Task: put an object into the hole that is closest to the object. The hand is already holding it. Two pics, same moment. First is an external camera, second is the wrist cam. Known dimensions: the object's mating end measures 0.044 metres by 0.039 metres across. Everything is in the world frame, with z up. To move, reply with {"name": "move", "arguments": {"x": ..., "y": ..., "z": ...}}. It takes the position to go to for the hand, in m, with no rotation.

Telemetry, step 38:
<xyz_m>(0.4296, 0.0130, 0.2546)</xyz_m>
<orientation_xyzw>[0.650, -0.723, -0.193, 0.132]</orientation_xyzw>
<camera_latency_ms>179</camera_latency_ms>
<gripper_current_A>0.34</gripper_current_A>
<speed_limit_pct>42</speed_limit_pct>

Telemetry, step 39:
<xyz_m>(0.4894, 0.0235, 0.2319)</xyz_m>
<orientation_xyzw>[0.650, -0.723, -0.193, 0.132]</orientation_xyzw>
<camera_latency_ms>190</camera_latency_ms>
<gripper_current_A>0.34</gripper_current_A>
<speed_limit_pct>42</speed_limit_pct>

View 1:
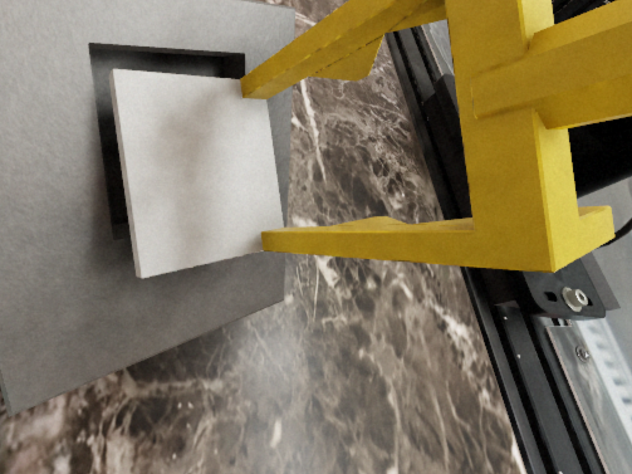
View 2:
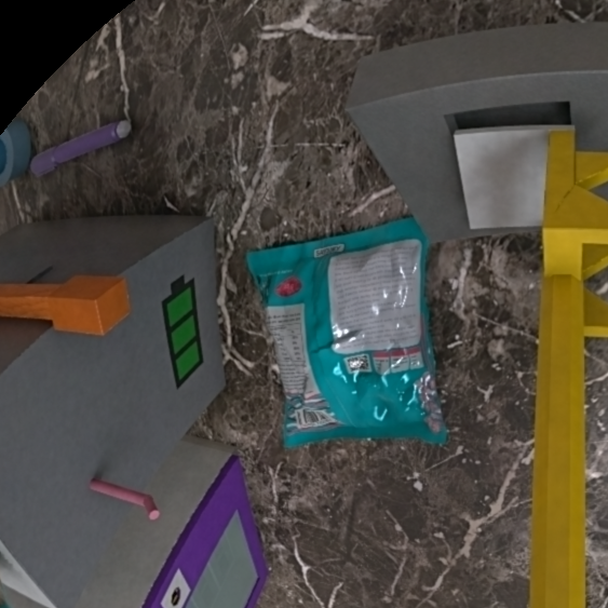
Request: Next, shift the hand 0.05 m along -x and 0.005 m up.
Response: {"name": "move", "arguments": {"x": 0.4394, "y": 0.0235, "z": 0.2369}}

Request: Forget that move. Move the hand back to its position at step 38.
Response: {"name": "move", "arguments": {"x": 0.4296, "y": 0.0130, "z": 0.2546}}
